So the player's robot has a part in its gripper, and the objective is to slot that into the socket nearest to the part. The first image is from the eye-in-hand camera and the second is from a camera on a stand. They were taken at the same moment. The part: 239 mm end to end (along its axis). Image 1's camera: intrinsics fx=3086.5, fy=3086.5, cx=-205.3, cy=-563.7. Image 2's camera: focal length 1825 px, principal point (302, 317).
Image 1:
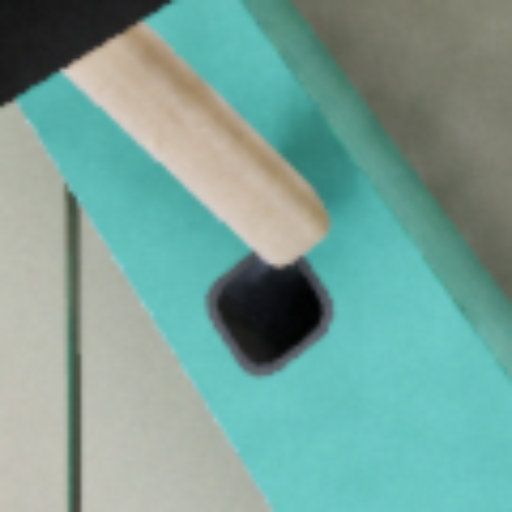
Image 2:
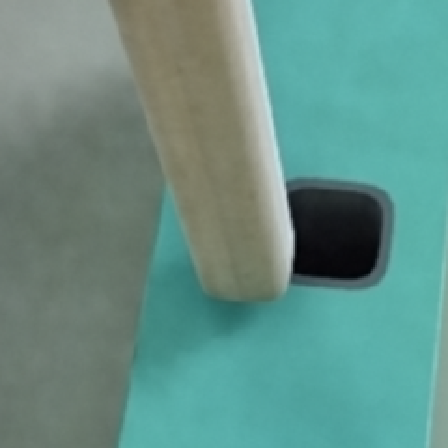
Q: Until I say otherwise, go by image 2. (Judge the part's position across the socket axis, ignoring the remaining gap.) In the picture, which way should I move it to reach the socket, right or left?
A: right
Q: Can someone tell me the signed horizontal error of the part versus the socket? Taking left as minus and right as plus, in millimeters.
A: -8 mm
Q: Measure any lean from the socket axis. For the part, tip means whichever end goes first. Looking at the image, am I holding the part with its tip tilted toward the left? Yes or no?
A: No
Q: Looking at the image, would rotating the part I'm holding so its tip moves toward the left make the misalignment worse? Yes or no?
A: No
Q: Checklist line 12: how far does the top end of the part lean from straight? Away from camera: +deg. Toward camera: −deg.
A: -9°
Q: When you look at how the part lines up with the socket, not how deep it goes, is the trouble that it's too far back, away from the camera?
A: No
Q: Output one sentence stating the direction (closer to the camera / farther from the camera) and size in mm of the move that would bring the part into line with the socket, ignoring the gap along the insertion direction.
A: Move it 4 mm farther from the camera.
